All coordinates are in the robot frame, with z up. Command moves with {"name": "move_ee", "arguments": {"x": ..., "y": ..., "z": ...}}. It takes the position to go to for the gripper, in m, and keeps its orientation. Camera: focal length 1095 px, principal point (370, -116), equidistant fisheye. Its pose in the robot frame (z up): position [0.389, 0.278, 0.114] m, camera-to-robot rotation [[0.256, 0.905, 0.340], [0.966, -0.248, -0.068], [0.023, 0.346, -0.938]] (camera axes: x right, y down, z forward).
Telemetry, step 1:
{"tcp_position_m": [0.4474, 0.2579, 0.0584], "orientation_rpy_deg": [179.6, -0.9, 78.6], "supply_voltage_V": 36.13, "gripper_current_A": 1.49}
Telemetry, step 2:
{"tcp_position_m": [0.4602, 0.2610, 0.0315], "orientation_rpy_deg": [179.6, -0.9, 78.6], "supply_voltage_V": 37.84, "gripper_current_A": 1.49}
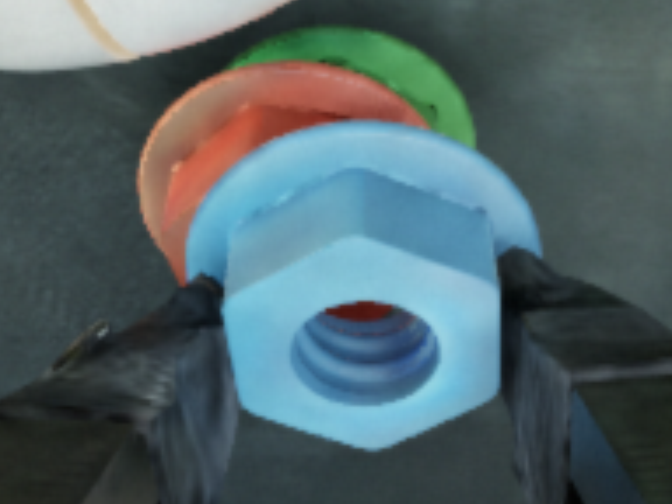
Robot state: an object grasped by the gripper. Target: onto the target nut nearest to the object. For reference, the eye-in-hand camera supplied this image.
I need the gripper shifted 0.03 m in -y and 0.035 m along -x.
{"name": "move_ee", "arguments": {"x": 0.4252, "y": 0.2310, "z": 0.0315}}

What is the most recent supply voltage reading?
37.84 V

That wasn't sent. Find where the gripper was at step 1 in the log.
[0.4474, 0.2579, 0.0584]

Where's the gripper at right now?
[0.4602, 0.2610, 0.0315]

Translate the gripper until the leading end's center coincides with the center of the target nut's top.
{"name": "move_ee", "arguments": {"x": 0.4609, "y": 0.2533, "z": 0.0289}}
